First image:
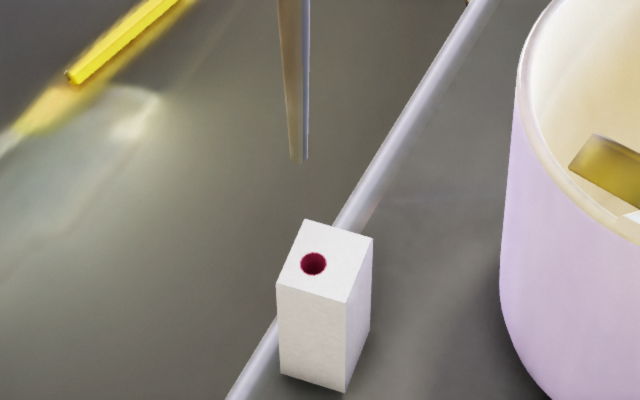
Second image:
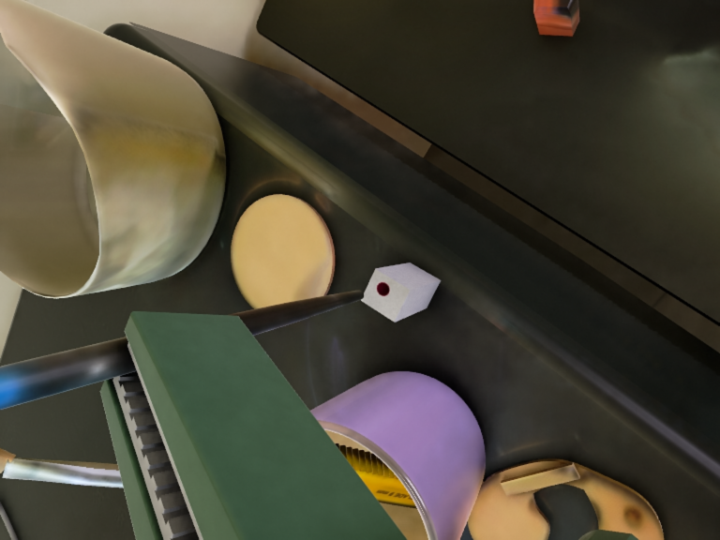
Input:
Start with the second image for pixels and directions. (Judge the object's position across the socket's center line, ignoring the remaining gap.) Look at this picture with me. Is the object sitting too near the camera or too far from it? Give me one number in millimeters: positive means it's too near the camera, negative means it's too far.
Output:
+6.4 mm

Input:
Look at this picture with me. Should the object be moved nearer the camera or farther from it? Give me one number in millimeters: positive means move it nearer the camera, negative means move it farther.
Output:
-6.4 mm
